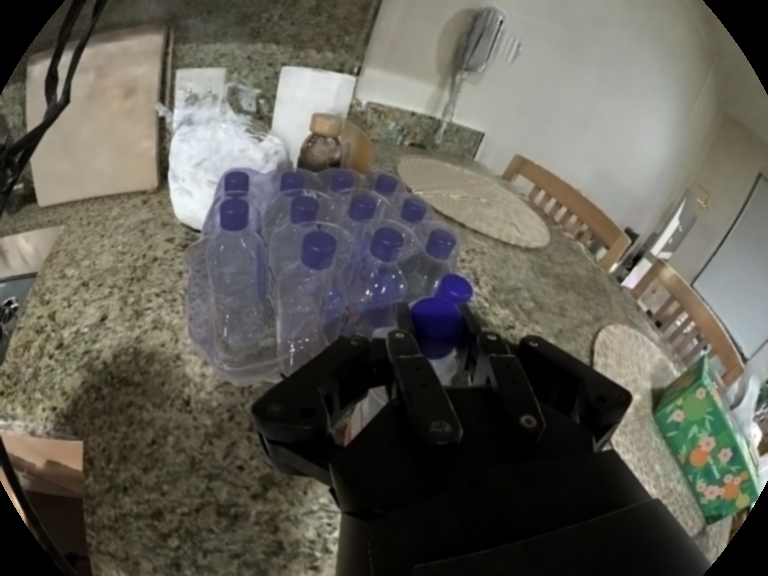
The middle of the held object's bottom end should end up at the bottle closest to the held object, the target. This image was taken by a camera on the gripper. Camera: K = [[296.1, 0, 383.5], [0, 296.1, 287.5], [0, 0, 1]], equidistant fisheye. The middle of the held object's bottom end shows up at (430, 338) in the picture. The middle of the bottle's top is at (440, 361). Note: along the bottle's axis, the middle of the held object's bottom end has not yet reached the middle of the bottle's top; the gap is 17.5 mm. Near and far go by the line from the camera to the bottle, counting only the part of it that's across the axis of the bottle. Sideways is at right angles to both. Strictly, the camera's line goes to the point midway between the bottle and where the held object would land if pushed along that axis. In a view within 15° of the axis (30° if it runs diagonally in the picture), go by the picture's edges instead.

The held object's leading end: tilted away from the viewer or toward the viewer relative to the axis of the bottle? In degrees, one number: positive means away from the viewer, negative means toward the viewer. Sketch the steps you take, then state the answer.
Leading end at (430, 338)
20 mm back along its center line: (437, 315)
If it were straight, that would be at (445, 314)
The difference has a component of 4.2 px toward the viewer
At about 1.26 px/mm, that's 4.2 / 1.26 = 3.3 mm
Its back end leans asin(3.3 / 20) = 9° that way, so its leading end points away from the viewer
Answer: 9
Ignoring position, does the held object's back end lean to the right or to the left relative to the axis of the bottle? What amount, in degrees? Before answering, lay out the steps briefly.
Leading end at (430, 338)
20 mm back along its center line: (437, 315)
If it were straight, that would be at (445, 314)
The difference has a component of 6.1 px to the left
At about 1.93 px/mm, that's 6.1 / 1.93 = 3.2 mm
Its back end leans asin(3.2 / 20) = 9° that way, so its leading end points to the right
Answer: left, 9 deg
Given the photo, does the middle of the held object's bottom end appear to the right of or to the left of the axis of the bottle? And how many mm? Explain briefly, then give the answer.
Leading end at (430, 338), bottle at (440, 361)
Gap along the axis ≈ 17.5 mm
Pushed straight on, it lands at (419, 355)
Its miss has a component of 21.3 px to the left
Scale that way ≈ 1.62 px/mm
Offset = 21.3 / 1.62 = 13.1 mm
Answer: left, 13.1 mm
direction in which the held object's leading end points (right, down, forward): [-0.05, 0.71, 0.71]
